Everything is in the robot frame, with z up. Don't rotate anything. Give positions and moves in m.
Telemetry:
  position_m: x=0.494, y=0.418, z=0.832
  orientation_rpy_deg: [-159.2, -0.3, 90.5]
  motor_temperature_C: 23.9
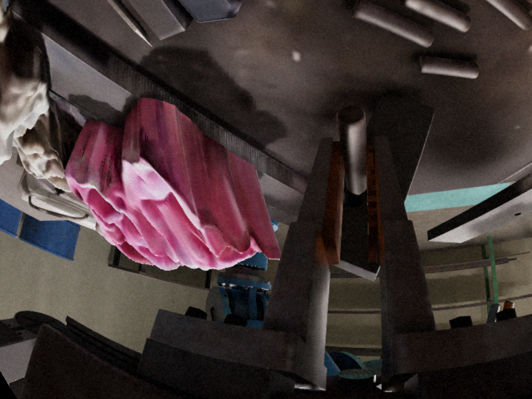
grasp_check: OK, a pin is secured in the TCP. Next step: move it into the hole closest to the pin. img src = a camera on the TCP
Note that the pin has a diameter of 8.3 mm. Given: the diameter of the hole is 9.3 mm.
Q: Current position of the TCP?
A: x=0.494, y=0.418, z=0.832
